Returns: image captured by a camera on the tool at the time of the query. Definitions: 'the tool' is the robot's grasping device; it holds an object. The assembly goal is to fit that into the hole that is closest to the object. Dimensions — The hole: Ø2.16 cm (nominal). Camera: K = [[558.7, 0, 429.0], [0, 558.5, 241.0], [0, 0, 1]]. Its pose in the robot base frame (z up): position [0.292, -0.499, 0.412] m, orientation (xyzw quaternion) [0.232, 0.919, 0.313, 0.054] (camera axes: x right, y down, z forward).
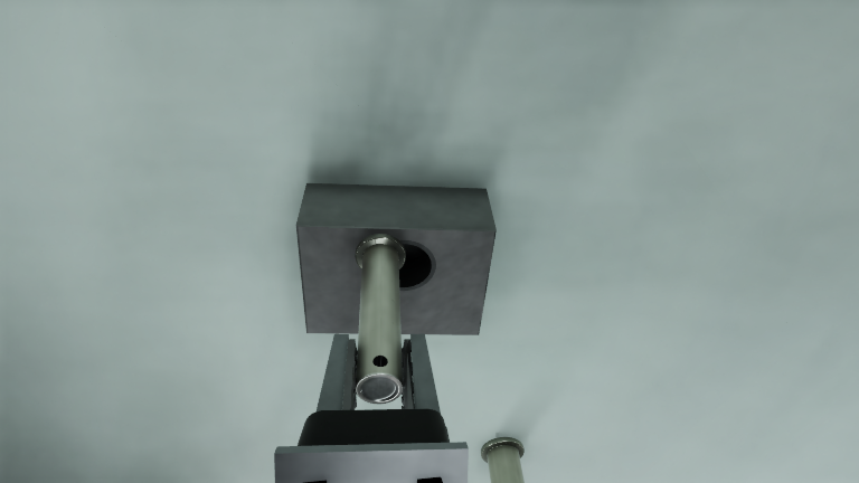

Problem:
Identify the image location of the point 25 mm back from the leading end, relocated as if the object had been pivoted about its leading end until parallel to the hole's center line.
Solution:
x=378, y=298
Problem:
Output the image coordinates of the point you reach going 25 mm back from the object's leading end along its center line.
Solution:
x=380, y=298
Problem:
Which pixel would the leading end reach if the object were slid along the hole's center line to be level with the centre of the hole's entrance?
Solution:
x=380, y=252
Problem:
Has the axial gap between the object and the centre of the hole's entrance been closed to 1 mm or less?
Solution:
yes
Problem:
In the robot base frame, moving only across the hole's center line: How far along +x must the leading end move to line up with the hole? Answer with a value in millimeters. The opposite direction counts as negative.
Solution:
-4.2
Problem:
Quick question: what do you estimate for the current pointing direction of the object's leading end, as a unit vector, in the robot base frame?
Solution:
[0.02, 0.00, -1.00]
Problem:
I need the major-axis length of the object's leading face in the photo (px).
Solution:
51
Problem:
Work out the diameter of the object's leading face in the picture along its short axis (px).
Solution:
40
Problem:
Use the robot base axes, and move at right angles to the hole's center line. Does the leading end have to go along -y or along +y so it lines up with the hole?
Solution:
+y
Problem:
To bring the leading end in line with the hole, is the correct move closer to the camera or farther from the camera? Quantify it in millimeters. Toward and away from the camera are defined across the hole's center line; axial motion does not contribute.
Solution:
6.4 mm farther
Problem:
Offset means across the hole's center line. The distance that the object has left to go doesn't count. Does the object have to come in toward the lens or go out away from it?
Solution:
out
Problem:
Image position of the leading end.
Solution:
x=380, y=253
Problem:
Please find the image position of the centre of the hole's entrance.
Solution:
x=403, y=266
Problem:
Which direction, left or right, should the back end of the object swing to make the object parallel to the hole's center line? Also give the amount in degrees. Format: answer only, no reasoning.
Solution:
1 degree left
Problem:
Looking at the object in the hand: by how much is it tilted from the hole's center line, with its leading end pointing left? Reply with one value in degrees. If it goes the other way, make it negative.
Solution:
1
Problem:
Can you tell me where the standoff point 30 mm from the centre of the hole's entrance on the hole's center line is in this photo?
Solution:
x=404, y=322
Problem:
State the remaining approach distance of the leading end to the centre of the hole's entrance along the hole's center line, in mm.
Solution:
0.2 mm
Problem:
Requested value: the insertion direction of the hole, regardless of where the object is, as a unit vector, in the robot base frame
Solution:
[0.00, 0.00, -1.00]
